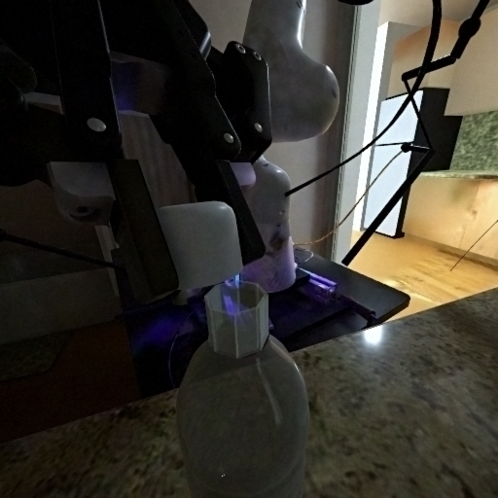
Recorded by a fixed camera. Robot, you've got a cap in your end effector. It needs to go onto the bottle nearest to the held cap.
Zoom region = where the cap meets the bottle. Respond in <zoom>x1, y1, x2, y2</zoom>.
<zoom>70, 130, 300, 360</zoom>
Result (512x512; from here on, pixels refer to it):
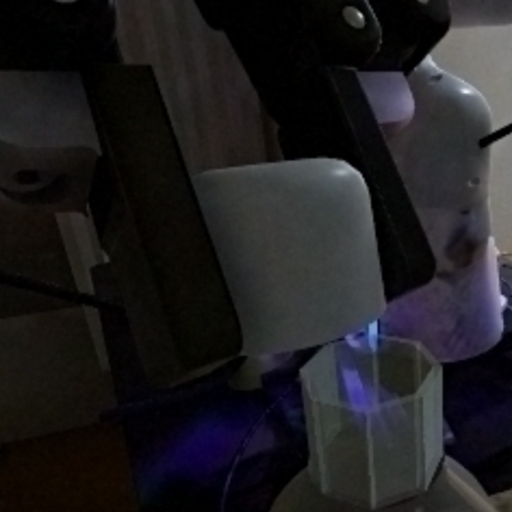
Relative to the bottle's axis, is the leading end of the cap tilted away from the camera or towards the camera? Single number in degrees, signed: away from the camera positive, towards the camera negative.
-10
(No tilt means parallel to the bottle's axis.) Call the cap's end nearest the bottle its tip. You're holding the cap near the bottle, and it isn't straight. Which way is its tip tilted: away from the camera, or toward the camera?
toward
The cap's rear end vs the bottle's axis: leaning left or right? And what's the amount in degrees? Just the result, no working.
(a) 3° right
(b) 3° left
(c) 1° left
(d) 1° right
b
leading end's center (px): (292, 320)
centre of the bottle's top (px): (370, 367)
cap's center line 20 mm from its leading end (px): (270, 188)
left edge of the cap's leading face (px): (194, 335)
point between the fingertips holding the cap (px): (305, 331)
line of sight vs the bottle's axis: 58°
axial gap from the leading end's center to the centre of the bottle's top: 10.5 mm
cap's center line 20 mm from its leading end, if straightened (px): (275, 190)
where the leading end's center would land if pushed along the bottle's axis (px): (300, 378)
